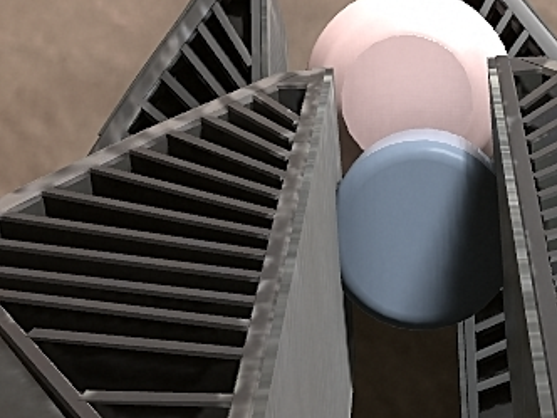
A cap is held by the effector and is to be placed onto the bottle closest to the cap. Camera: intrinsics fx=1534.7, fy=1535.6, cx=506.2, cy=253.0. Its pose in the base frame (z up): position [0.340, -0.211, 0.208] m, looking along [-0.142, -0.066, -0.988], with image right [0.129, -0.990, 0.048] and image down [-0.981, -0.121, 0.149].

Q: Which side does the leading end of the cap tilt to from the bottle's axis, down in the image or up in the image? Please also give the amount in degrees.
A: 0°
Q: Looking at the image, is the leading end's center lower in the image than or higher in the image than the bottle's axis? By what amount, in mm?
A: lower, 9.8 mm
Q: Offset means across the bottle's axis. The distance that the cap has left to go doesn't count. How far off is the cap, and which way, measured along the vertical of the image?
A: 9.8 mm toward the bottom
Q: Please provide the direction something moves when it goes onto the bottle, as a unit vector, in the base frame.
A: [0.00, 0.00, -1.00]
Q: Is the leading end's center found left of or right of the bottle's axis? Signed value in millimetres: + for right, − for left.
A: 1.4
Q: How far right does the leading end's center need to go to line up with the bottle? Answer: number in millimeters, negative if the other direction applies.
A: -1.4
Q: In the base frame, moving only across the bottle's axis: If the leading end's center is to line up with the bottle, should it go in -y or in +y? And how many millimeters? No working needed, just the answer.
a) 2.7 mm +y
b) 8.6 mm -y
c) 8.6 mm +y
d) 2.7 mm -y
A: a
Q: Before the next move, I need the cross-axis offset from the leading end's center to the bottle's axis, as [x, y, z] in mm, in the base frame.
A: [9.6, 2.7, 0.0]
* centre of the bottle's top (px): (407, 101)
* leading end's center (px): (423, 214)
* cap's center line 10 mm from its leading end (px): (421, 229)
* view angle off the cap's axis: 7°
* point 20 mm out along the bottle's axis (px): (402, 114)
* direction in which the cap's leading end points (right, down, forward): [-0.04, -0.15, 0.99]
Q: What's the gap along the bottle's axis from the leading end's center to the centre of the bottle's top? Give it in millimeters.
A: Hard to tell when looking along the axis: probably 0 to 12 mm. A side view would help.
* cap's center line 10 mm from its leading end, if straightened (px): (423, 229)
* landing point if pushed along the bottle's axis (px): (424, 212)
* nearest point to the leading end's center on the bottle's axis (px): (406, 101)
